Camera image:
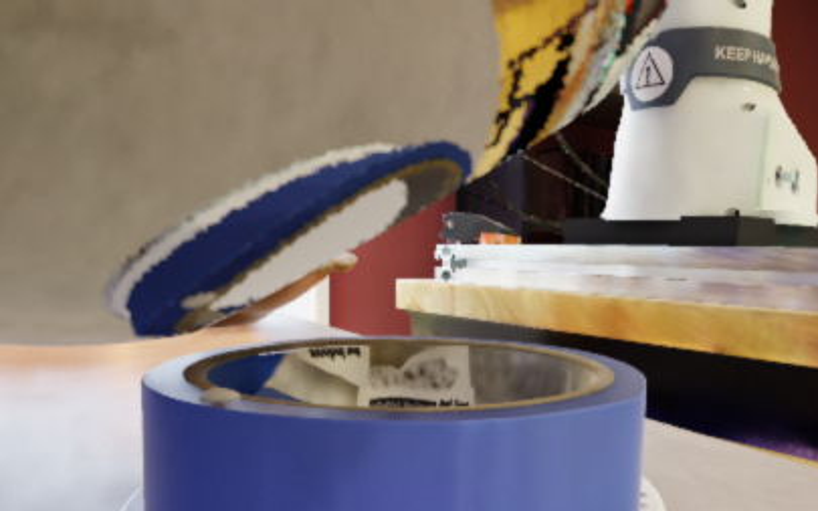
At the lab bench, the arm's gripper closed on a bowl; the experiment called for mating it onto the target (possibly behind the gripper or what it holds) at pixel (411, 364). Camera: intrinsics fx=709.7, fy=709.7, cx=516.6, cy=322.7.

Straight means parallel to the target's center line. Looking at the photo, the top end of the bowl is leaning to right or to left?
left

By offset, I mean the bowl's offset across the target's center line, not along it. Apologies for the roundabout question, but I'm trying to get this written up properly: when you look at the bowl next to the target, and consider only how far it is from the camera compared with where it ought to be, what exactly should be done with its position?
Move it farther from the camera

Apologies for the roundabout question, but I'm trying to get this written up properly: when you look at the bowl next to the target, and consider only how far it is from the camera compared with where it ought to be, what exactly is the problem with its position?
It's too close to the camera

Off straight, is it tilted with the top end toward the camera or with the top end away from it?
Top toward

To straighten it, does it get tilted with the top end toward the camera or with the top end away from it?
Top away

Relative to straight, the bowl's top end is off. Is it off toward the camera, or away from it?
toward

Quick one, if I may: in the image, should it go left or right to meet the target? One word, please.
right

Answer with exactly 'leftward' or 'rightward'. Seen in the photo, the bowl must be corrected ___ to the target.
rightward
